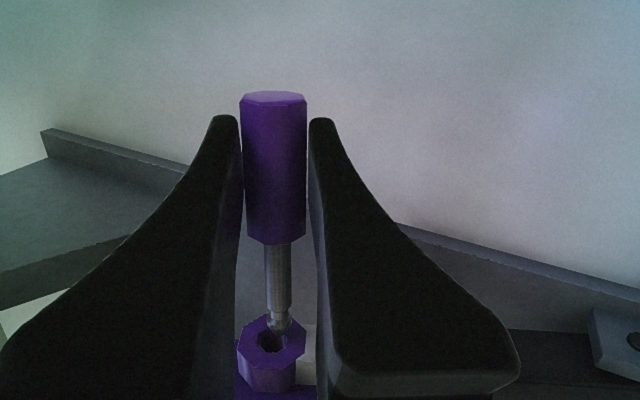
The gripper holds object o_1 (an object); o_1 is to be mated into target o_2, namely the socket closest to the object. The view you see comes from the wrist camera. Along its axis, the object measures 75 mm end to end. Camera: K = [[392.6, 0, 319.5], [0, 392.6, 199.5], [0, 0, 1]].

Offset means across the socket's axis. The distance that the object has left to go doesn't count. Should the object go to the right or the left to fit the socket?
It should go to the left.
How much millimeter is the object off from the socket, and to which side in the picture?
2.2 mm to the right
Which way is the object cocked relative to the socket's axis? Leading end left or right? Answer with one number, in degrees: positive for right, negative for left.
0
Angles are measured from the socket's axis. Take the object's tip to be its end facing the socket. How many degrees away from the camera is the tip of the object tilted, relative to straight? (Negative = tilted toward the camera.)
-4°
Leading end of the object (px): [279, 331]
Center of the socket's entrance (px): [273, 340]
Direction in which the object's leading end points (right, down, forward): [-0.03, 0.90, 0.43]
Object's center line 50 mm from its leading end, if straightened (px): [277, 197]
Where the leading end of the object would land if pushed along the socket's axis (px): [279, 339]
